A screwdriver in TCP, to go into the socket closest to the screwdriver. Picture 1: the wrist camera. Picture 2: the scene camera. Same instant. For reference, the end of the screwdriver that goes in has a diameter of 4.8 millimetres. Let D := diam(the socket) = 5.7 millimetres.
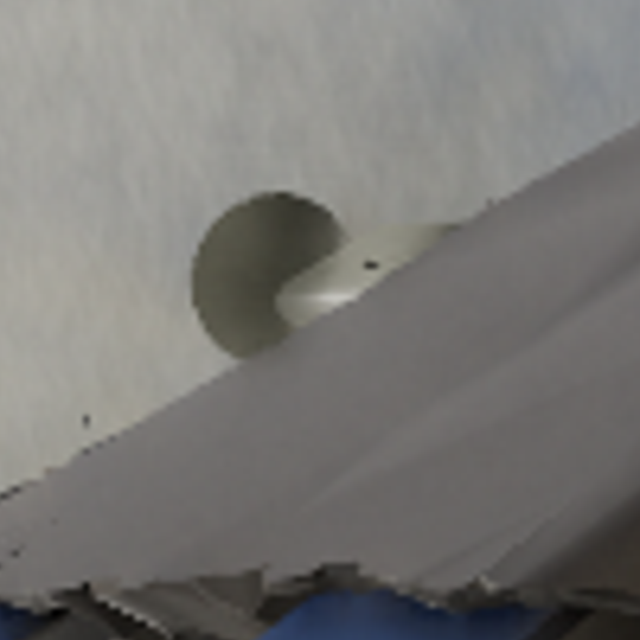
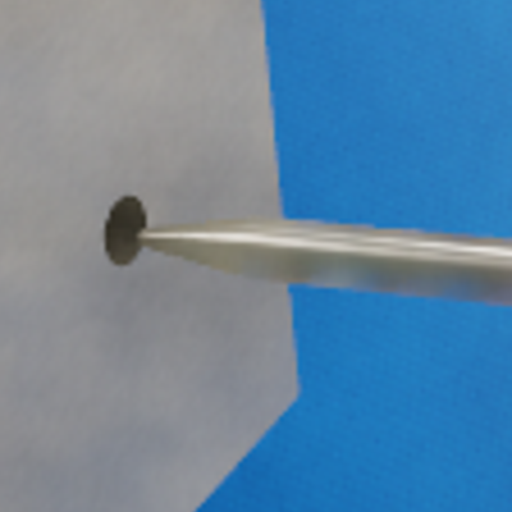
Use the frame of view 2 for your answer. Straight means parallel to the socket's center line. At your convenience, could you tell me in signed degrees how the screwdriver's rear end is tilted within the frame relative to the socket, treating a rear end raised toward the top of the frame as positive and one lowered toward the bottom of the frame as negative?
+2°
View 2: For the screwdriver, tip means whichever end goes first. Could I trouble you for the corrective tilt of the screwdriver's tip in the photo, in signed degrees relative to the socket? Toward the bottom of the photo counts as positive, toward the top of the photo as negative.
-2°
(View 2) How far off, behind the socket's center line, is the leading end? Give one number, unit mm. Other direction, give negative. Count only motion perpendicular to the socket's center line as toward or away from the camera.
-0.3
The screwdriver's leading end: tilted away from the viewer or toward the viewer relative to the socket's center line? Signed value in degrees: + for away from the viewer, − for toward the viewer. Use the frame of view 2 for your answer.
-11
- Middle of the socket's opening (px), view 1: (273, 279)
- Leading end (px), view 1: (296, 301)
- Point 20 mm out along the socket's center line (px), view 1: (489, 418)
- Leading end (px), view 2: (142, 237)
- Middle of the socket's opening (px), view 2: (125, 230)
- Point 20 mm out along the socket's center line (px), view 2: (357, 264)
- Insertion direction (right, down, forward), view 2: [-0.88, -0.10, 0.47]
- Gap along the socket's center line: 1.8 mm
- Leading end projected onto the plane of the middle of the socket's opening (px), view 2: (123, 234)
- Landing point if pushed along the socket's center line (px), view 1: (278, 289)
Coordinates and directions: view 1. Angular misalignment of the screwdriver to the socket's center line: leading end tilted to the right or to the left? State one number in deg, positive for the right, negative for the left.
-3
